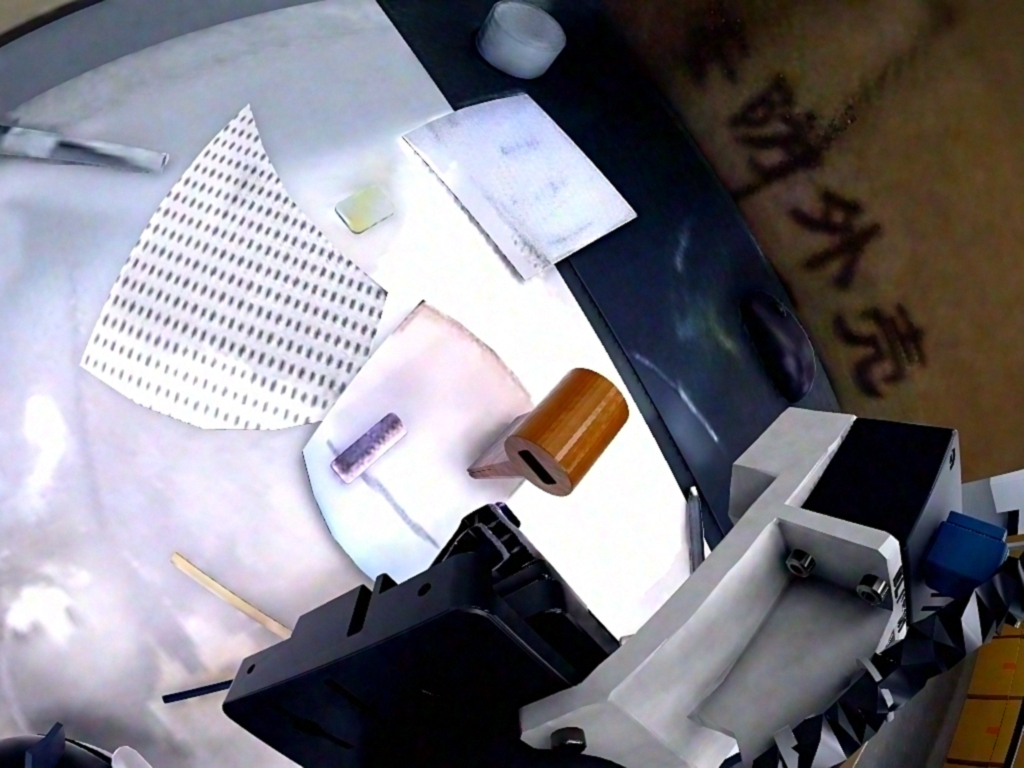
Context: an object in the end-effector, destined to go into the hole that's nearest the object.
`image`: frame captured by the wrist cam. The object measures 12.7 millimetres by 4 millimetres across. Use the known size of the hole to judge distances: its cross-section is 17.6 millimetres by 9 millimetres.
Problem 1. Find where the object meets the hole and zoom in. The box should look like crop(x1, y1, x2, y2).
crop(470, 410, 610, 550)
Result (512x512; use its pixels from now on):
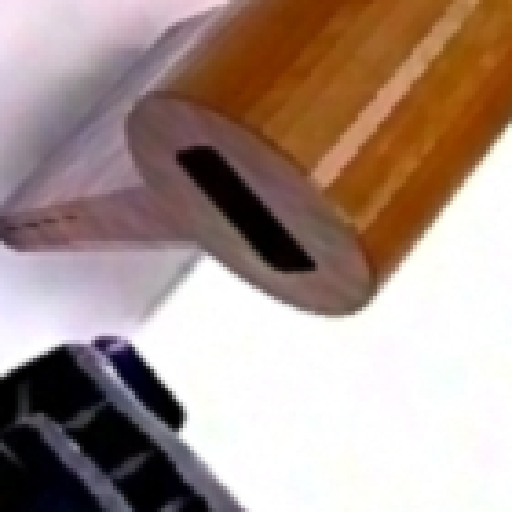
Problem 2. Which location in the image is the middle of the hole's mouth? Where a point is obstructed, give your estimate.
x=244, y=211
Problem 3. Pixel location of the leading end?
x=149, y=371
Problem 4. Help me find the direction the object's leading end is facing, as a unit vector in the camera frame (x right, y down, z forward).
[0.62, -0.62, 0.47]
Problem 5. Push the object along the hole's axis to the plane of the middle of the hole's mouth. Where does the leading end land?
x=262, y=240
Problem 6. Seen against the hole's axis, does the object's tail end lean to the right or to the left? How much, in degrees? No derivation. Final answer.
0°
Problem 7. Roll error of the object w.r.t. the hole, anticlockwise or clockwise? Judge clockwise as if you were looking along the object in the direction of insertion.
Clockwise
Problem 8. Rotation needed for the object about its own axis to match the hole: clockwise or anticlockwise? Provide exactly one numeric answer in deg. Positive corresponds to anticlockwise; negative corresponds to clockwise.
8
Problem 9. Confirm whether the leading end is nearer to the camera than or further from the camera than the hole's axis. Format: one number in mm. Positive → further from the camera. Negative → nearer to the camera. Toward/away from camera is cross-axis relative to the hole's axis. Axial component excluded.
3
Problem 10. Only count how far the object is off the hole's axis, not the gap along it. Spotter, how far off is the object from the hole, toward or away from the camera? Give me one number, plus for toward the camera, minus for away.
-3 mm
